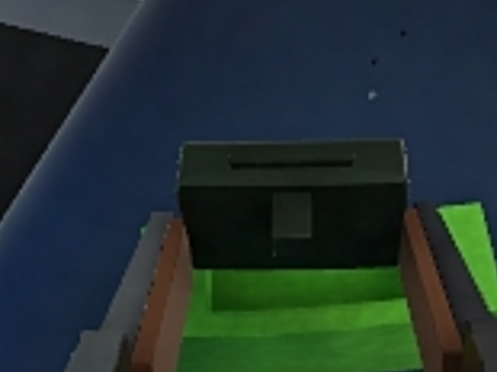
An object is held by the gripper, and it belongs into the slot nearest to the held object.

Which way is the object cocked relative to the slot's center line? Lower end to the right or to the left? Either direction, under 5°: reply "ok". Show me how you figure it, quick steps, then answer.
Lower end at (295, 244)
30 mm back along its center line: (291, 158)
If it were straight, that would be at (291, 158)
The difference has a component of 0.7 px to the right
At about 5.6 px/mm, that's 0.7 / 5.6 = 0.1 mm
Its back end leans asin(0.1 / 30) = 0° that way
So: ok

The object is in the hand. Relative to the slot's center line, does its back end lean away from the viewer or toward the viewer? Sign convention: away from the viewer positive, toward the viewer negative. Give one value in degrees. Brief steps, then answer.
If it were straight, the object would be seen about 31° from end-on
It's seen about 31° from end-on
Its back end leans 31 - 31 = 0°
So: 0

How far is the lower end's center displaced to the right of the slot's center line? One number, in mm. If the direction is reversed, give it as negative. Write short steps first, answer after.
Lower end at (295, 244), slot at (309, 272)
Gap along the axis ≈ 15.5 mm
Pushed straight in, it lands at (297, 278)
Its miss has a component of 12.1 px to the left
Scale that way ≈ 4.49 px/mm
Offset = 12.1 / 4.49 = 2.7 mm
So: -2.7

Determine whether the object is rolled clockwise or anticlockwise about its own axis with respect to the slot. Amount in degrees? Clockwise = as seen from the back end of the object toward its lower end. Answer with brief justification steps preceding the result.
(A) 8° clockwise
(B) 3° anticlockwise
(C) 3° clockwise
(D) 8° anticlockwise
Across its lower end, its midline runs from (194, 243) to (397, 240)
Matched to the slot, that would run from (193, 249) to (397, 235)
So it's rolled about 3° clockwise
So: C

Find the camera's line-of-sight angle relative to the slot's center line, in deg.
29°

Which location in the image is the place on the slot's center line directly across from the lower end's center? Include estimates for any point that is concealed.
(308, 237)

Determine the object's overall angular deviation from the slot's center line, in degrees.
0°
